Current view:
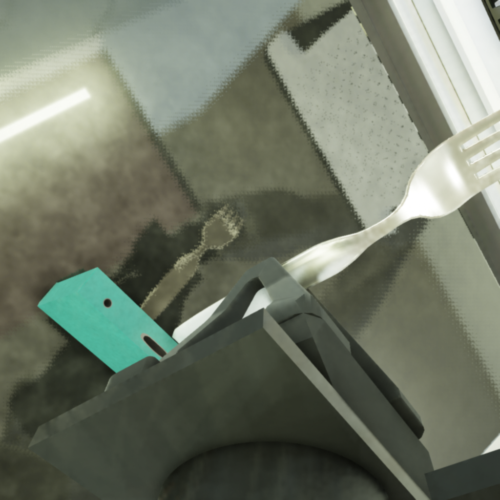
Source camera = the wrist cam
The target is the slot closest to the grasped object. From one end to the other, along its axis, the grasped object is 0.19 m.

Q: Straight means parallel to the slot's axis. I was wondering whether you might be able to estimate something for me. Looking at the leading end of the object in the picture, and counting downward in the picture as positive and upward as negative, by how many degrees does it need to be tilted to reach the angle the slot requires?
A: -16°

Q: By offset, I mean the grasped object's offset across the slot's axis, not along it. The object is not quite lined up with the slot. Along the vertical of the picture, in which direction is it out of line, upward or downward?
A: Upward

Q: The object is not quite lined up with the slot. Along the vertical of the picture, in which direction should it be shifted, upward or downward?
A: Downward

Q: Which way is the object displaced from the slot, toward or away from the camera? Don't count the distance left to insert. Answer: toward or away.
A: away

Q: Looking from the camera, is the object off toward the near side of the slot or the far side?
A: Far side

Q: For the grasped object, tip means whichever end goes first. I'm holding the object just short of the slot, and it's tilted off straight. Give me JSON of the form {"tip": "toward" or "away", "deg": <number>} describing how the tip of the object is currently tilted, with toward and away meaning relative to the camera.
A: {"tip": "toward", "deg": 14}

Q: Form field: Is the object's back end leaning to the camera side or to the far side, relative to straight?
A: The back end leans 14° to the far side.

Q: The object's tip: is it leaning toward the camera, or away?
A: toward
